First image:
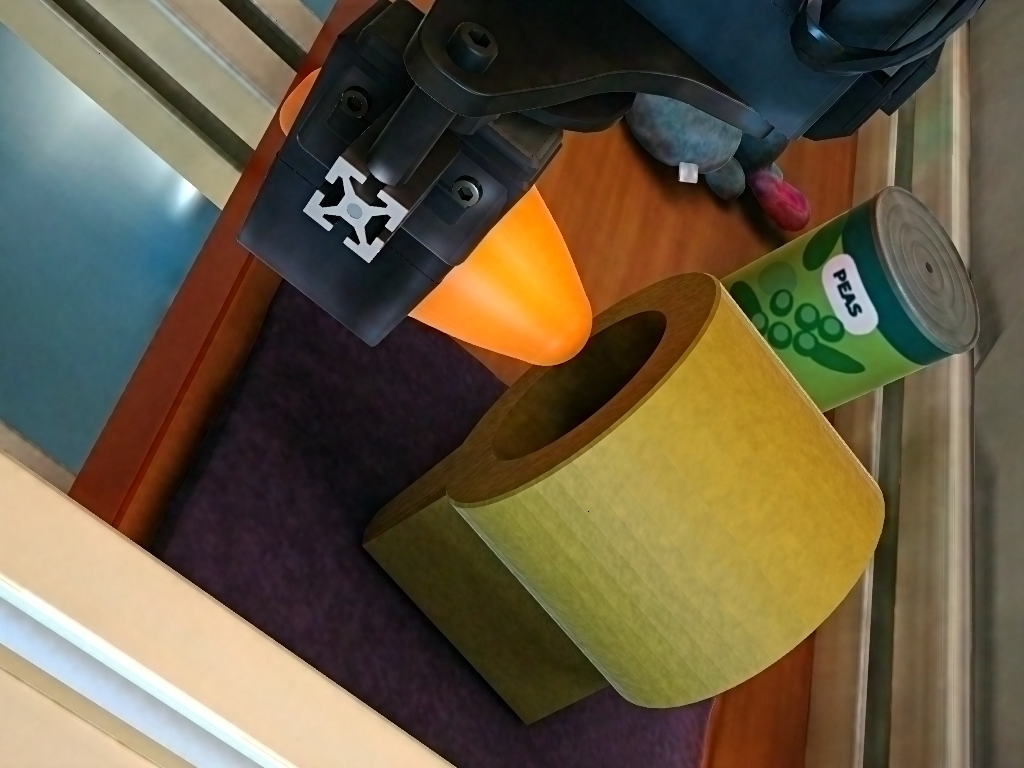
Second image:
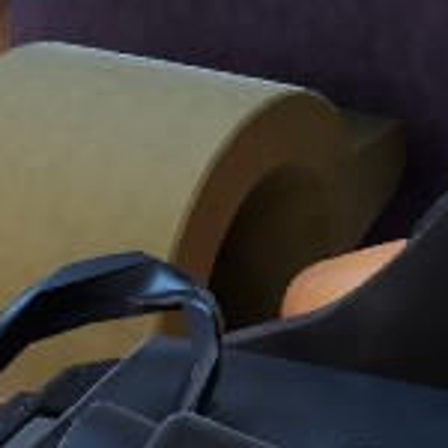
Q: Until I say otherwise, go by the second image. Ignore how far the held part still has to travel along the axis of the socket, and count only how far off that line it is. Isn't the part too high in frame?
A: No

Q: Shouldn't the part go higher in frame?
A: Yes

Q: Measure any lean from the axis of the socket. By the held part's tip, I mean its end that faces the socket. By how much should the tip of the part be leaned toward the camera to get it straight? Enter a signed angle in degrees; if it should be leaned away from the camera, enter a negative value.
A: -5°

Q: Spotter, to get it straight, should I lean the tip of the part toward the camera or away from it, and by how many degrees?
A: Away from the camera, 5°

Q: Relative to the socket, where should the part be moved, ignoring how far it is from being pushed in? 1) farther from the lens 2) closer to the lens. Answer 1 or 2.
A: 1

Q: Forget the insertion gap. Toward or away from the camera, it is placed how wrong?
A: Too much toward the camera

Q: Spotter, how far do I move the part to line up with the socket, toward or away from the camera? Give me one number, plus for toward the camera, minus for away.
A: -4.1 mm

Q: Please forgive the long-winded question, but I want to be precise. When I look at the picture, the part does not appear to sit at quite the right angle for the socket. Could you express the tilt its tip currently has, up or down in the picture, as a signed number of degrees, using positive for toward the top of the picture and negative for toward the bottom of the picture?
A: -6°

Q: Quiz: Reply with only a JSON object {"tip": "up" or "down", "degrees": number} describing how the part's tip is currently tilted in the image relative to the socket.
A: {"tip": "down", "degrees": 6}
